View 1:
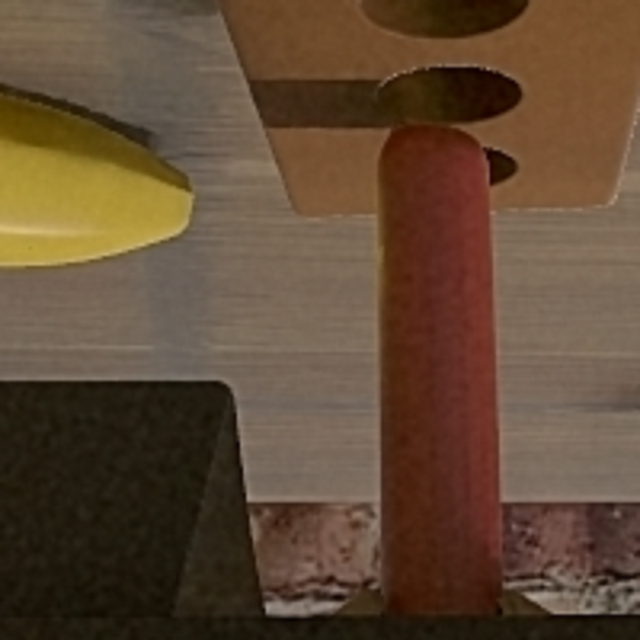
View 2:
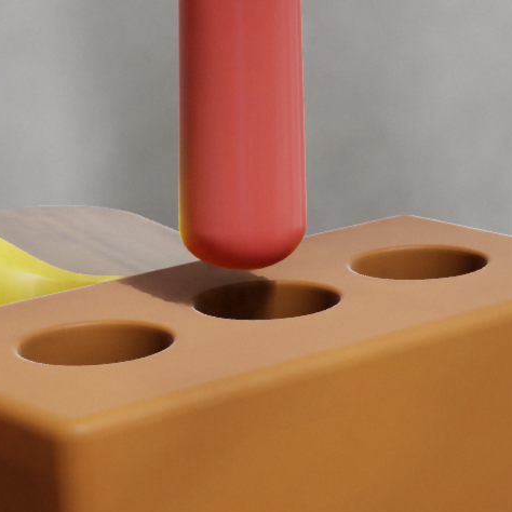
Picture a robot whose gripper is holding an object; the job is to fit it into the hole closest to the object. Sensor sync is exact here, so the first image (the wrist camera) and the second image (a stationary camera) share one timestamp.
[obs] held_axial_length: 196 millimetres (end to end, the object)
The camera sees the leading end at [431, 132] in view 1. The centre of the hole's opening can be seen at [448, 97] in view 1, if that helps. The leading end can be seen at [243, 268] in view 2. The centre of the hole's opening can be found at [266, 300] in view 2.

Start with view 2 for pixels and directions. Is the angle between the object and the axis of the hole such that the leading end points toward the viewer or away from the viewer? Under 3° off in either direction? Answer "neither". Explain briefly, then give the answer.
If it were straight, the object would be seen about 76° from end-on
It's seen about 83° from end-on
Its back end leans 83 - 76 = 7° away from the viewer, so its leading end points toward the viewer
Answer: toward
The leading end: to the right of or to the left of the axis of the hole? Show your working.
Leading end at [243, 268], hole at [266, 300]
Gap along the axis ≈ 4.3 mm
Pushed straight in, it lands at [245, 299]
Its miss has a component of 21.6 px to the left
Scale that way ≈ 7.35 px/mm
Offset = 21.6 / 7.35 = 2.9 mm
Answer: left
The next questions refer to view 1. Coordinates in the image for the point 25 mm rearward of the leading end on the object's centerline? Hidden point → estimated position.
[420, 316]
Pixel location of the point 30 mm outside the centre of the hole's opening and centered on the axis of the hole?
[458, 321]
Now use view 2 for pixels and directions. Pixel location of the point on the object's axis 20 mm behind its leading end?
[237, 121]
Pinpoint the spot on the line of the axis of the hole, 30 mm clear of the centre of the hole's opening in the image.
[257, 80]
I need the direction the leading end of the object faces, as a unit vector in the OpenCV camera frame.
[0.03, 0.99, 0.16]
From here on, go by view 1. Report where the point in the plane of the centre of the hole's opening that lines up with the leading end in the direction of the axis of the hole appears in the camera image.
[430, 103]
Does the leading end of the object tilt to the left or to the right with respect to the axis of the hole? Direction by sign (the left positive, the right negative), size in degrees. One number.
-5
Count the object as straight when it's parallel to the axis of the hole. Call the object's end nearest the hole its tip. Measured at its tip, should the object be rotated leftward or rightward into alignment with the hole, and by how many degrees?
Leftward, 5°
